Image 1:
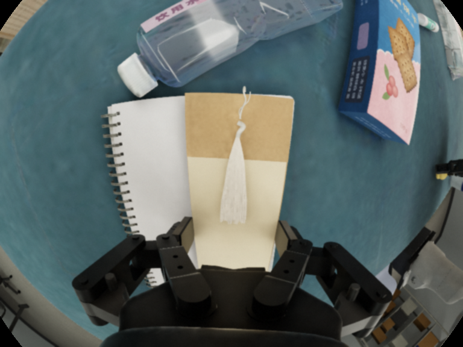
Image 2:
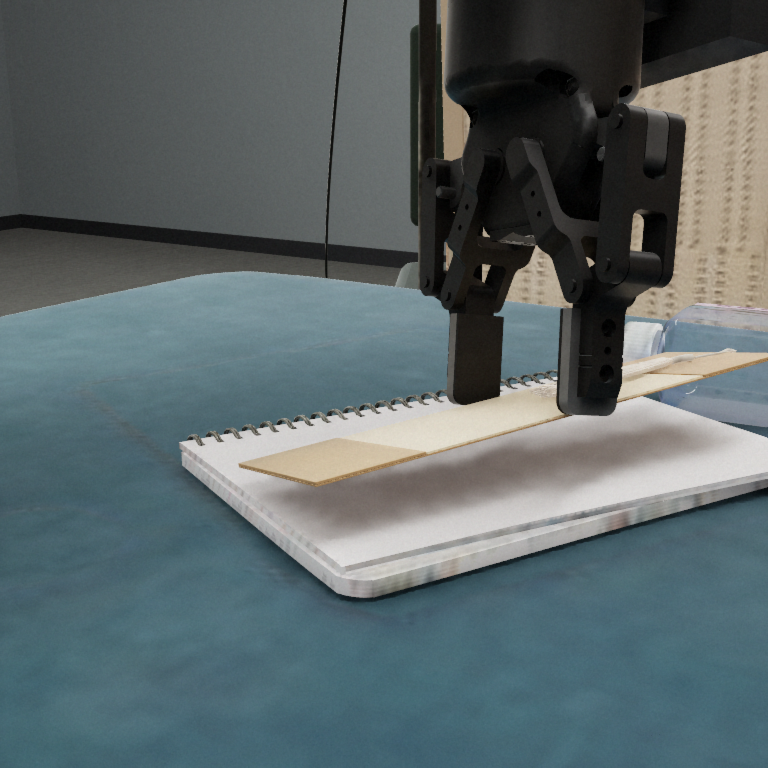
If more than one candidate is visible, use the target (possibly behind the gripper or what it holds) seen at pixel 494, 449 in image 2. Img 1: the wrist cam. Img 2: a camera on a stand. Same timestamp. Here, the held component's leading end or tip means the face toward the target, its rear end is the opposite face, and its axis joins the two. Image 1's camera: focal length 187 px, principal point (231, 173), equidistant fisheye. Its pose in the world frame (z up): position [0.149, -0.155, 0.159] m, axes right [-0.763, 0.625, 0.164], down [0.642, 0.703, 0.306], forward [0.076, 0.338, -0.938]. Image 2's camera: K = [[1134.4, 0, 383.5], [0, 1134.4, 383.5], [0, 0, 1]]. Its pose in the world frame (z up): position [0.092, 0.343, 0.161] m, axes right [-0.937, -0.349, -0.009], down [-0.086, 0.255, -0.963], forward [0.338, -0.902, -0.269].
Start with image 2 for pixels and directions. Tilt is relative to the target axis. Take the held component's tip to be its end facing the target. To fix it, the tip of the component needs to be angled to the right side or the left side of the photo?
It needs to be angled to the left side.
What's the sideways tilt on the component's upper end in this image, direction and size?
Left, 10°
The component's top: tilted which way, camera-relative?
Away from the camera.
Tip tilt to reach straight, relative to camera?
7° away from the camera.
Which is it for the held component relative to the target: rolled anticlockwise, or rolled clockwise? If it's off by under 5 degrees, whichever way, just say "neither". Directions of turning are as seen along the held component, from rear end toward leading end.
neither
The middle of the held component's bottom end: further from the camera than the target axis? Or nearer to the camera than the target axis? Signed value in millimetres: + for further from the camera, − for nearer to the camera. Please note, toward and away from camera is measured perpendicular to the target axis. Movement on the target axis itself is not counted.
-17
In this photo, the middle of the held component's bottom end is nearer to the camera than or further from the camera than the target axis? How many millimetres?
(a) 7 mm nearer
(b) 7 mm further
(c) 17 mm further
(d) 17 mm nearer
d
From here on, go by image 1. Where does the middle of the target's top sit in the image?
(207, 216)
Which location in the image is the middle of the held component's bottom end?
(234, 228)
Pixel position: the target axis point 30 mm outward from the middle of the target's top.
(209, 235)
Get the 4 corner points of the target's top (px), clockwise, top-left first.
(111, 100), (293, 96), (271, 279), (152, 289)
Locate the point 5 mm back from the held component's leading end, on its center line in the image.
(234, 232)
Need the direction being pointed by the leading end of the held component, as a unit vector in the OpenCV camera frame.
[0.05, -0.37, 0.93]
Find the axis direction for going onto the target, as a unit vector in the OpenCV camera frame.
[-0.16, -0.31, 0.94]
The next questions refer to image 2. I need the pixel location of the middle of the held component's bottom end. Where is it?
(527, 408)
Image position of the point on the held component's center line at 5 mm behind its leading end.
(525, 396)
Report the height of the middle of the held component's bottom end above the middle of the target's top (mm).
23
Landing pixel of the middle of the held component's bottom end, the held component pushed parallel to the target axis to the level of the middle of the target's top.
(526, 465)
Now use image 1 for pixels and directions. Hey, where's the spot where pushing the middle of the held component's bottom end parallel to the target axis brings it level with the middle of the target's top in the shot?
(230, 214)
